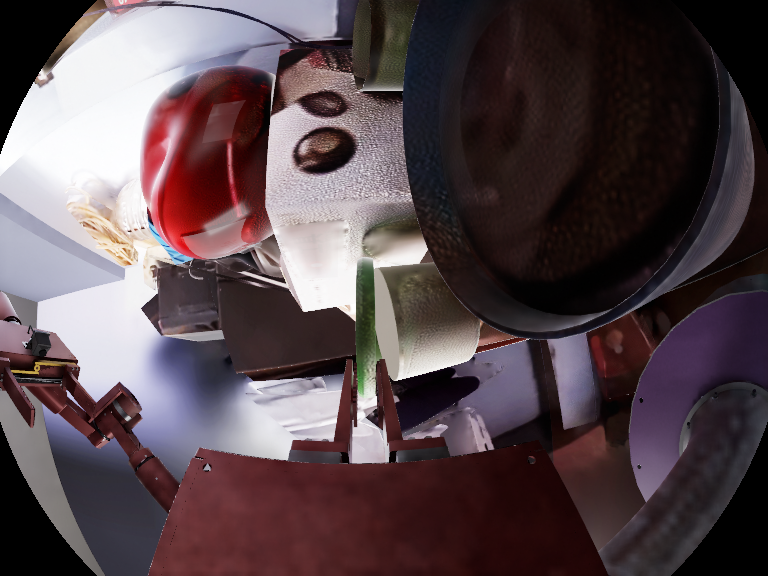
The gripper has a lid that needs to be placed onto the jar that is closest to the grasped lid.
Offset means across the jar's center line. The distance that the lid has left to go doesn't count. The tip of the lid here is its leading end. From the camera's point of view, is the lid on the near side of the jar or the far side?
The near side.

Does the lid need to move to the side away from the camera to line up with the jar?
Yes

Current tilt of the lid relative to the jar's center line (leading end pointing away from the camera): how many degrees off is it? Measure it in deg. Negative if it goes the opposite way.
-7

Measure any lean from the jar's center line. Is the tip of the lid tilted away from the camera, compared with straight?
No

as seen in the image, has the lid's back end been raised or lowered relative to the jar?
it's been raised.

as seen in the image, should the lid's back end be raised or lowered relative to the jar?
it should be lowered.

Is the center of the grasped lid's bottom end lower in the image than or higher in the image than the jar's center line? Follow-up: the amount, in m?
lower, 0.001 m

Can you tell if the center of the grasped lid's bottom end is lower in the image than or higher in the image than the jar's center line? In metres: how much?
lower, 0.001 m

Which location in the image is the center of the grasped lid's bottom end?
(373, 327)

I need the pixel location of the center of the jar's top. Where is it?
(383, 324)

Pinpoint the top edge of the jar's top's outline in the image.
(373, 268)

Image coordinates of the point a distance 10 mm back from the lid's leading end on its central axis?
(361, 327)

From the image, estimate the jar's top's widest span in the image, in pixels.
115 px

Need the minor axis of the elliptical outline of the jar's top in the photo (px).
21 px

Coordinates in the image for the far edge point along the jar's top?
(374, 326)

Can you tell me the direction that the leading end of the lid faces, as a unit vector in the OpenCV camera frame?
[1.00, -0.01, 0.07]

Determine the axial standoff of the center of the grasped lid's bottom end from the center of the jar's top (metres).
0.014 m

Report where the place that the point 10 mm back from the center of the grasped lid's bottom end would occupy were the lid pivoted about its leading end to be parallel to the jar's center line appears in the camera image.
(361, 329)

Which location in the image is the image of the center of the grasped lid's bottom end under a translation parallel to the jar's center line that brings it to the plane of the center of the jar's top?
(389, 324)

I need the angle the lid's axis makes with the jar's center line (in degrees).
11°
